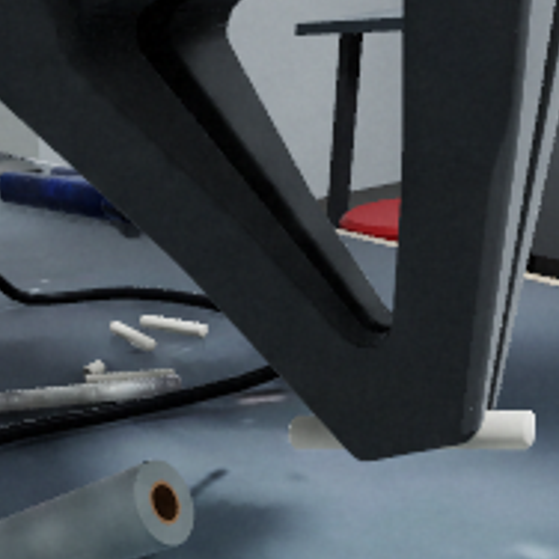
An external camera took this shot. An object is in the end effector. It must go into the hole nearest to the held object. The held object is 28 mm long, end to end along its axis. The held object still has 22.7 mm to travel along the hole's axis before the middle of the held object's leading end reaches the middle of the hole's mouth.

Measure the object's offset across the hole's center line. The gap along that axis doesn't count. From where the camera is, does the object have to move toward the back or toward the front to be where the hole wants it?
front

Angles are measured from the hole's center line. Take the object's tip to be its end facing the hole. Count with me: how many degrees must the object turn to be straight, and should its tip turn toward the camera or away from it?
5 degrees, away from the camera.

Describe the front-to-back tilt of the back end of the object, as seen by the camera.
Leaning away from the camera

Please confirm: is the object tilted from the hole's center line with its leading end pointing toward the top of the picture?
yes
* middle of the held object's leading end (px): (294,432)
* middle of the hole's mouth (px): (165,502)
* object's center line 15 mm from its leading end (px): (412,431)
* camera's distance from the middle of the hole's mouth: 14.5 cm
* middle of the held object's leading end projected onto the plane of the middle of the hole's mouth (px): (164,481)
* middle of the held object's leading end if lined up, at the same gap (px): (296,456)
